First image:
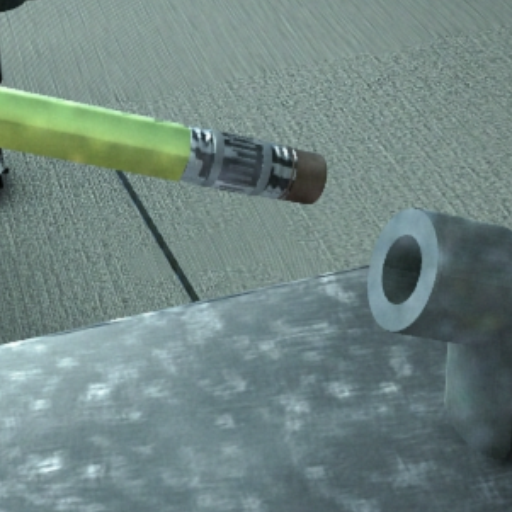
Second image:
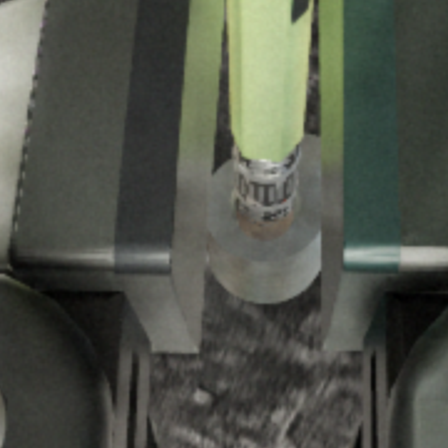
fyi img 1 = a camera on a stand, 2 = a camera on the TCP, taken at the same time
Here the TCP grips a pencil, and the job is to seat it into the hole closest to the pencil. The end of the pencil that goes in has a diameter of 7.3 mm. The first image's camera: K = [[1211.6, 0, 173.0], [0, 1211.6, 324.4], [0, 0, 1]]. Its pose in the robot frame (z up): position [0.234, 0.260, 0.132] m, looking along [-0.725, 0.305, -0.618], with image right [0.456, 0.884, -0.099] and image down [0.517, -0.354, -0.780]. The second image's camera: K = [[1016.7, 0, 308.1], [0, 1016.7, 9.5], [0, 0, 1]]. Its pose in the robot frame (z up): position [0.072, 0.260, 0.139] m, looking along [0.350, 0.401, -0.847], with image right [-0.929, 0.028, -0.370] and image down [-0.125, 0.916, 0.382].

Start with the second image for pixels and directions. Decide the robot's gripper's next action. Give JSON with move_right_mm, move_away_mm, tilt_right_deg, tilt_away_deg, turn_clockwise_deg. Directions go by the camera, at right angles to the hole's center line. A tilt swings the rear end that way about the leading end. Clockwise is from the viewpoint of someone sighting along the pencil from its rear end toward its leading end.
{"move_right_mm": 0.1, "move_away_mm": 9.5, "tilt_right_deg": -1, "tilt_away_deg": -1, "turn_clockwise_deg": 0}
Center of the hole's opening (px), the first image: [401, 269]
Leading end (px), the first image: [316, 179]
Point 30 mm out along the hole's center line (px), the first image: [203, 231]
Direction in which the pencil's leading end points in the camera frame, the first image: [0.93, 0.13, 0.35]
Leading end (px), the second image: [264, 216]
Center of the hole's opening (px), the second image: [265, 203]
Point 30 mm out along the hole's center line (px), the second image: [262, 85]
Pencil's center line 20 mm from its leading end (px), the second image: [266, 129]
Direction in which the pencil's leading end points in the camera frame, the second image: [-0.04, 0.62, 0.78]
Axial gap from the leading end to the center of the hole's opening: 15.5 mm
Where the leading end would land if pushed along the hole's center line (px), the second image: [266, 268]
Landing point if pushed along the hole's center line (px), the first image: [415, 201]
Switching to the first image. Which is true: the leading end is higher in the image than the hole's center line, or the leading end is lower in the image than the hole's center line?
Higher
